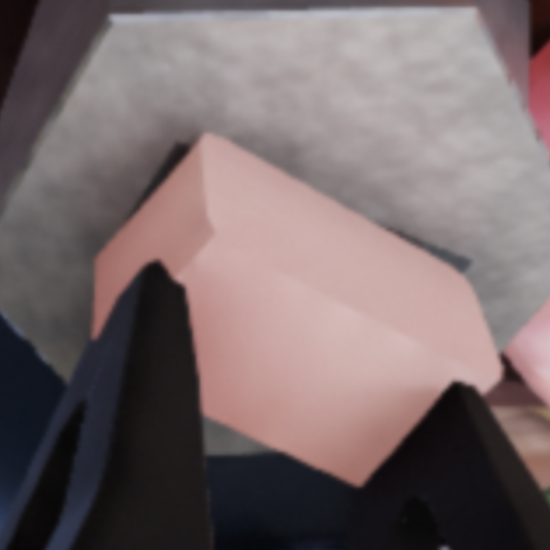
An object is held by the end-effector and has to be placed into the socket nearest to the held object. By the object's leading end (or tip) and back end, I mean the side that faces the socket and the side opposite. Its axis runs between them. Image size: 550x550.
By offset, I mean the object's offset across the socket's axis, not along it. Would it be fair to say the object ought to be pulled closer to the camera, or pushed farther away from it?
pushed
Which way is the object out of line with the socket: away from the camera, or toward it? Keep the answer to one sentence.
It is out of line toward the camera.
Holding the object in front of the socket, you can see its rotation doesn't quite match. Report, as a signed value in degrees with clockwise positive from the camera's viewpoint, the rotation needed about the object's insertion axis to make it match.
-8 degrees
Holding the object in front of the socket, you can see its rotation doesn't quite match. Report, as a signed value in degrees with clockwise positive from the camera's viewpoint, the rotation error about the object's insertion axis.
+8 degrees
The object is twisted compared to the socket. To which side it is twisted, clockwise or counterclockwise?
Clockwise
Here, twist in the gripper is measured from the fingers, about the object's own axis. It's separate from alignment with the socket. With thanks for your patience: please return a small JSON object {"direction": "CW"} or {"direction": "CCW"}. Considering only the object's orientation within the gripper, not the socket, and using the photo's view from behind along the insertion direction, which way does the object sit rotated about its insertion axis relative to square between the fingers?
{"direction": "CW"}
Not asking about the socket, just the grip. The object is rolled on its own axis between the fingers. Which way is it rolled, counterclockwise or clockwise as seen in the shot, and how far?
Clockwise, 10°
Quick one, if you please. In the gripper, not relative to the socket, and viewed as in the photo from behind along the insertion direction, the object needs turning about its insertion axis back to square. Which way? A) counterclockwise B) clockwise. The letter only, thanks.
A
